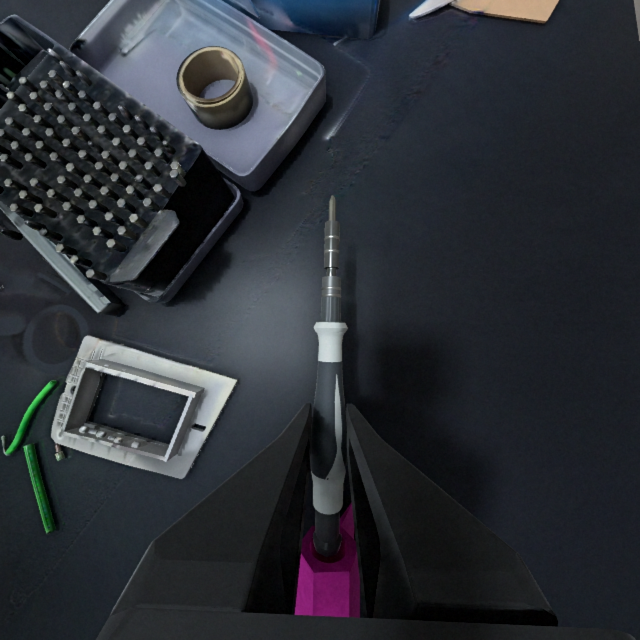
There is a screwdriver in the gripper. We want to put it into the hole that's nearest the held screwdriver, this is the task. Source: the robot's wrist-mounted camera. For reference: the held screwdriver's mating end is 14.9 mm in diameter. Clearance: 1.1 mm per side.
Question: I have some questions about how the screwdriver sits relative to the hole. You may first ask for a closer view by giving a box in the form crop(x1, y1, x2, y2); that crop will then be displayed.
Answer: crop(230, 450, 390, 610)
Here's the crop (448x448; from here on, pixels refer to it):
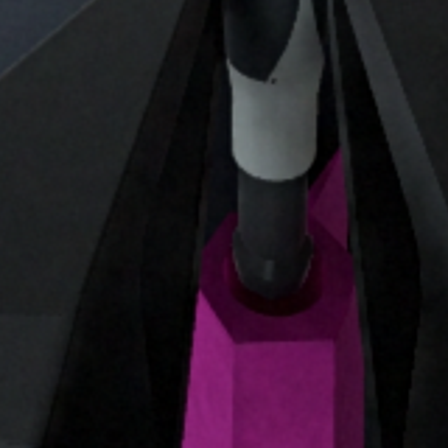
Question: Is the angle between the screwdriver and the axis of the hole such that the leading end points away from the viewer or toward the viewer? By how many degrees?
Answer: Away, 4 deg
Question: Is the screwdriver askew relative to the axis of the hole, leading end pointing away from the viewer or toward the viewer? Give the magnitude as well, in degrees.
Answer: Away, 4 deg
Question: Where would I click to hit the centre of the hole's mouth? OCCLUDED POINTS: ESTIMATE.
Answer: [275, 269]
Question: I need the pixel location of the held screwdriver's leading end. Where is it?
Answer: [272, 263]
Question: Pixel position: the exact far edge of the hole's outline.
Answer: [276, 227]
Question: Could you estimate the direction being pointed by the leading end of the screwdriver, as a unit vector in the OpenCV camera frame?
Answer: [-0.02, 1.00, -0.03]
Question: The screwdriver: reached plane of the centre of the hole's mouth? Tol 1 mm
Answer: Yes
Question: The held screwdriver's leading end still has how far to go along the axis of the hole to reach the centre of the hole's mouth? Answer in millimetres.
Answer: 0.6 mm
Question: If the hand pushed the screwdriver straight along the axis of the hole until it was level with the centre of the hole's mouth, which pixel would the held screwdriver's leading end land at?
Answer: [272, 267]
